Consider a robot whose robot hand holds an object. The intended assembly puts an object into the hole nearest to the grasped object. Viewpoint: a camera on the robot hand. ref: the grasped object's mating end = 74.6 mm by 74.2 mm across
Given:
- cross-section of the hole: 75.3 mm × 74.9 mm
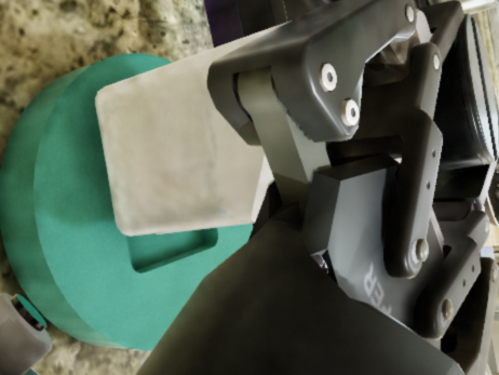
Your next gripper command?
Shift the object 22.3 mm down in the image and 19.0 mm farther from the camera. Then guide it straight in.
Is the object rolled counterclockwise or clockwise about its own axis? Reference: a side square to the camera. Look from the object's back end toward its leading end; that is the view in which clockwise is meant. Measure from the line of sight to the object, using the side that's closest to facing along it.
clockwise
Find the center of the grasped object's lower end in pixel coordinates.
x=156, y=159
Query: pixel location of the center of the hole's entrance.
x=170, y=196
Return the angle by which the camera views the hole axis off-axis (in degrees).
46°
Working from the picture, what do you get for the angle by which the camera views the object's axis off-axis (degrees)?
46°
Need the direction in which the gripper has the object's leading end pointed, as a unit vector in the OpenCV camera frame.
[-0.84, 0.15, 0.52]
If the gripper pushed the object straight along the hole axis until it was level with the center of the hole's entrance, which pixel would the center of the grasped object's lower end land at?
x=140, y=162
